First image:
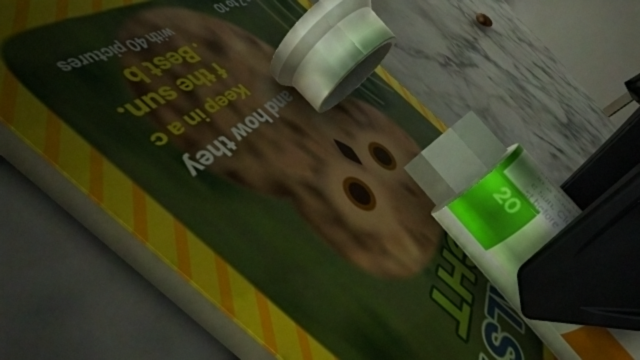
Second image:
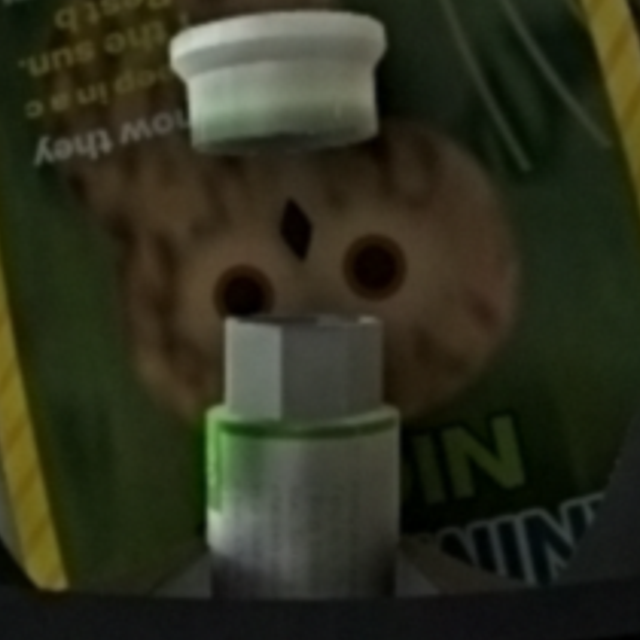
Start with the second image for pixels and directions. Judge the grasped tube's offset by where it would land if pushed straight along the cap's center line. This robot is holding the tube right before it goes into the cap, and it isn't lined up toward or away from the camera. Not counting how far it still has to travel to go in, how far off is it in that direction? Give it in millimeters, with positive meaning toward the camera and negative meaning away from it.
+4.4 mm
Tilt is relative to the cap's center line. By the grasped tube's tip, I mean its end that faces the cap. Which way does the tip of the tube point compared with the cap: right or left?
Right
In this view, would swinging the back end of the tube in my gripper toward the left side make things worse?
Yes
